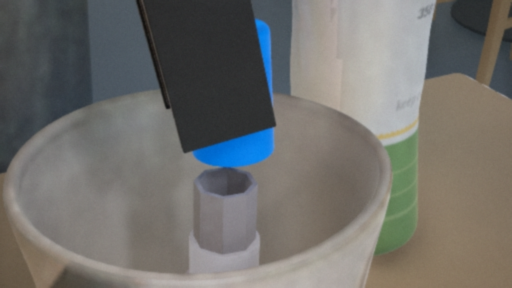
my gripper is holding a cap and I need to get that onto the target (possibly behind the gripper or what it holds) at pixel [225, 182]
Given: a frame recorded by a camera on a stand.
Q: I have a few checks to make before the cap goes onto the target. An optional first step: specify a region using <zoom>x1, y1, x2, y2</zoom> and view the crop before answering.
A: <zoom>160, 110, 280, 230</zoom>
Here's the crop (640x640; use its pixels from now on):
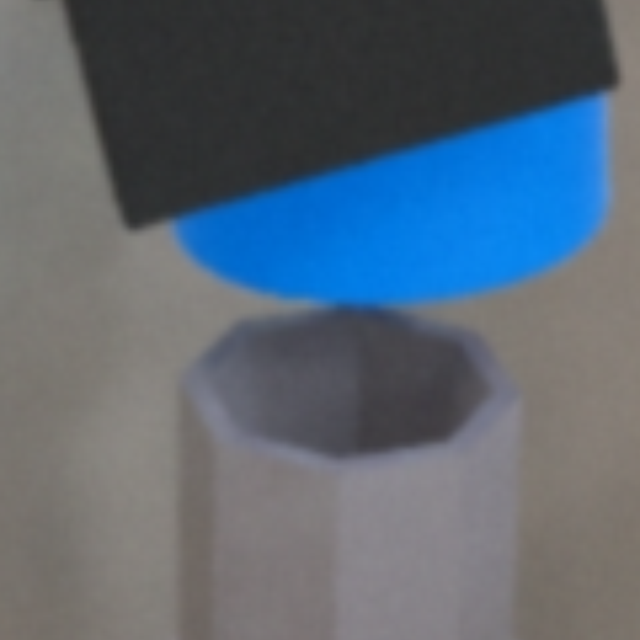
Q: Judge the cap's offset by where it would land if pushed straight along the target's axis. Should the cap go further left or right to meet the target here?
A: left
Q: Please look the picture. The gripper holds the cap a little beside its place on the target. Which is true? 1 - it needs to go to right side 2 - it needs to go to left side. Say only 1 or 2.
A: 2
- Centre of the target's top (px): [350, 384]
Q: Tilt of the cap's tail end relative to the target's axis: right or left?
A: Left
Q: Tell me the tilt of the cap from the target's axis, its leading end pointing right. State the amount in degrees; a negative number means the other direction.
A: 4
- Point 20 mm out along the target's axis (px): [356, 59]
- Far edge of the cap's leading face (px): [392, 122]
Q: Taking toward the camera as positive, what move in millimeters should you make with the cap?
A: 2.4 mm
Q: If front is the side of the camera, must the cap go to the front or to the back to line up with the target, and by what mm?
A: To the front, 2.4 mm.
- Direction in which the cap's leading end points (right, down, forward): [0.04, 0.91, 0.42]
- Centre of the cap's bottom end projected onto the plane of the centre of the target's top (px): [387, 363]
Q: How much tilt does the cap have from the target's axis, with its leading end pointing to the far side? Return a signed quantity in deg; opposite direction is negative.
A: -3
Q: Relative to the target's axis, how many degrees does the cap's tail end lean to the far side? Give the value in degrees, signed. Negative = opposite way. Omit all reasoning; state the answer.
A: 3
